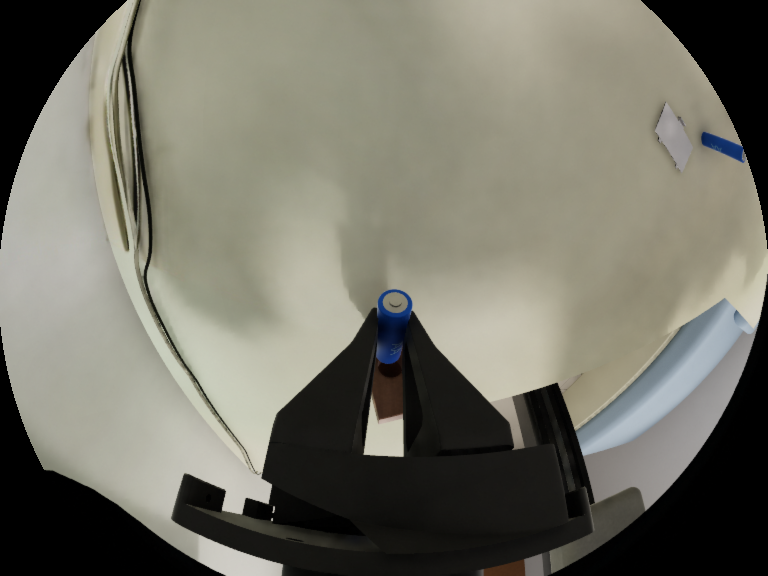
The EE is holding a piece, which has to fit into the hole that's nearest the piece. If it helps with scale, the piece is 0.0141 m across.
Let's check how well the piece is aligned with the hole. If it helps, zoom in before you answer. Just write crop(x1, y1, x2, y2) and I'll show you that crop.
crop(350, 290, 450, 390)
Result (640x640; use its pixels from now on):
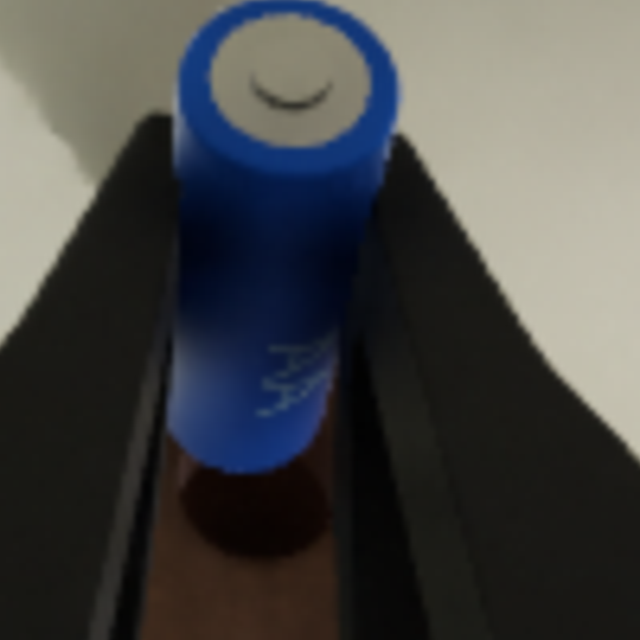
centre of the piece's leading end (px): (241, 402)
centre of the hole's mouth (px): (260, 481)
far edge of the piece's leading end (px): (253, 330)
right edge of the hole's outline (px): (343, 493)
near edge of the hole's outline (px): (248, 560)
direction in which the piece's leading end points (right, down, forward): [-0.05, 0.62, 0.79]
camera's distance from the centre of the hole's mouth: 15.6 cm
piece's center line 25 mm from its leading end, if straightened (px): (257, 286)
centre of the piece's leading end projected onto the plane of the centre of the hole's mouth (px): (237, 436)

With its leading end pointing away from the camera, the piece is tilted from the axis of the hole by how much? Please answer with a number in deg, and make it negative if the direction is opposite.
-4

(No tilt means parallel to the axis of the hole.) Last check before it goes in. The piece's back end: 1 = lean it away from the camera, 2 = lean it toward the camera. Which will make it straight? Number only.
2

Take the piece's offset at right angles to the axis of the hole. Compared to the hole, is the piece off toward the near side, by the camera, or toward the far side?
Toward the far side, 4.0 mm.

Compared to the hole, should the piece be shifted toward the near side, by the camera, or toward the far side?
Toward the near side, 4.0 mm.
